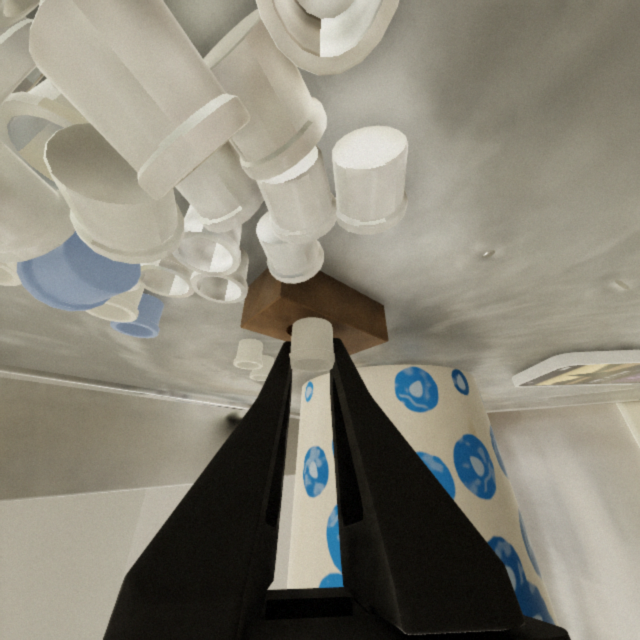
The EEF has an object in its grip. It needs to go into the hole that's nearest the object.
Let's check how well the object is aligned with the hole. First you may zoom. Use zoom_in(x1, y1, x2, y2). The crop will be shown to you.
zoom_in(250, 280, 370, 400)
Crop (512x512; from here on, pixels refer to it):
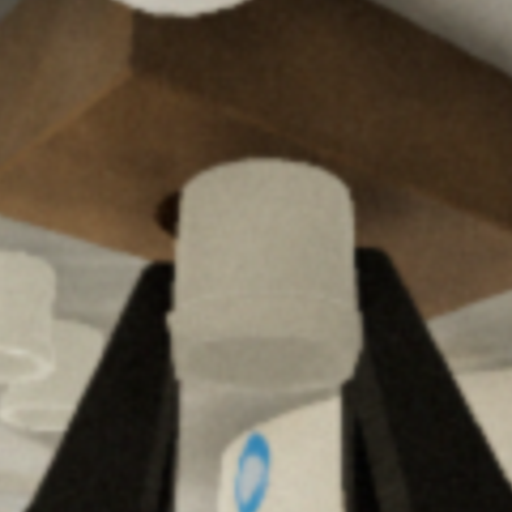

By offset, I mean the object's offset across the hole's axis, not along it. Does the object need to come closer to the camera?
No.

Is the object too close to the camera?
Yes.

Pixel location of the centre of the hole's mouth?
(240, 219)

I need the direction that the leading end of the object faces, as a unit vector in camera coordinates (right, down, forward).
[-0.01, -0.88, 0.47]

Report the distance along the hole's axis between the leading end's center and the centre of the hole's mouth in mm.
1.8 mm

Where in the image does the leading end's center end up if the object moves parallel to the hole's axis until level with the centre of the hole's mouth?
(266, 181)

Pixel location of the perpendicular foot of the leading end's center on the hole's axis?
(239, 234)

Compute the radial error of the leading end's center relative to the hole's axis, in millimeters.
9.4 mm

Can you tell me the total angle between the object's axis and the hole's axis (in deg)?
1°
